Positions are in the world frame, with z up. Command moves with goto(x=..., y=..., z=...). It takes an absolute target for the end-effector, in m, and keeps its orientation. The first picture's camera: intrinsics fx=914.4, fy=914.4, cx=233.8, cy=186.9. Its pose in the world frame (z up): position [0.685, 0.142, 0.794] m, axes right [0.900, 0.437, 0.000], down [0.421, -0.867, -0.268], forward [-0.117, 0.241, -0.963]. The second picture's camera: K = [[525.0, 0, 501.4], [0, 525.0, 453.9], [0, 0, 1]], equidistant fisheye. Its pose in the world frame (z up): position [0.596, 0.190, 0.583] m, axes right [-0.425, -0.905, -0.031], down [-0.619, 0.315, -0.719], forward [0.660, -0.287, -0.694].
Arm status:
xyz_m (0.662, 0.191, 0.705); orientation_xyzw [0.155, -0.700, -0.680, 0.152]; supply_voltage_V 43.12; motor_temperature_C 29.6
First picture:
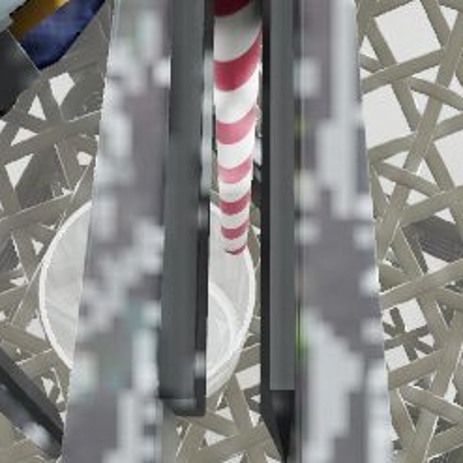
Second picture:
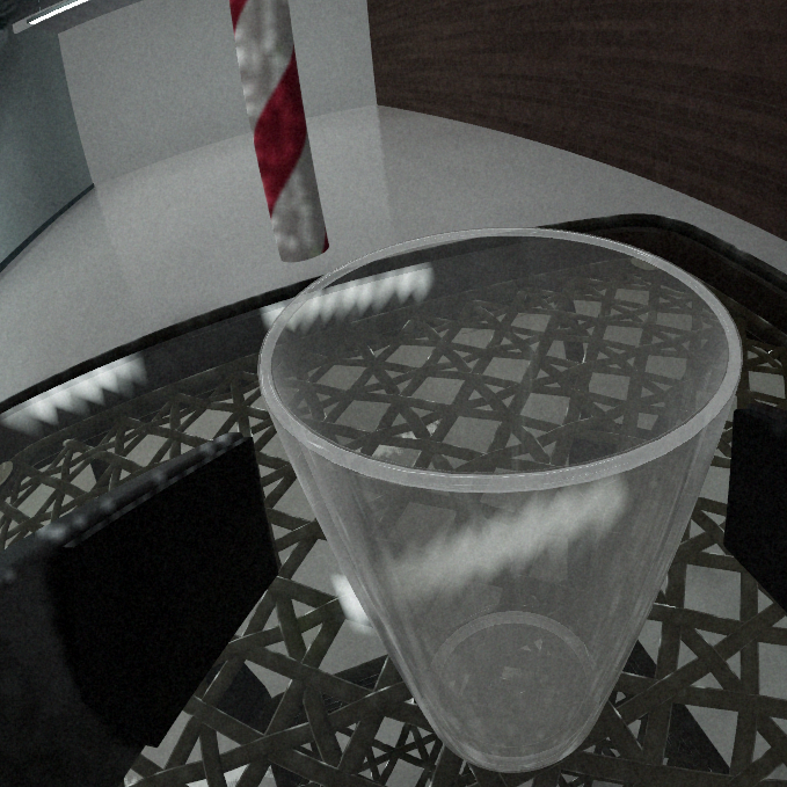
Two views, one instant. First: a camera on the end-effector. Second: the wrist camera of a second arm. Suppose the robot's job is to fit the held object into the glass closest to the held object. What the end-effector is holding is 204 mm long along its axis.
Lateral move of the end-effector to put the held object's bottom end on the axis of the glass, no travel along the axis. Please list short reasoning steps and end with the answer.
Now at (0.662, 0.191, 0.705)
Move by (-0.016, -0.020, 0.000)
x: 0.662 - 0.016 = 0.646
y: 0.191 - 0.020 = 0.171
z: 0.705 + 0.000 = 0.705
Answer: goto(x=0.646, y=0.171, z=0.705)
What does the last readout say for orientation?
[0.155, -0.700, -0.680, 0.152]
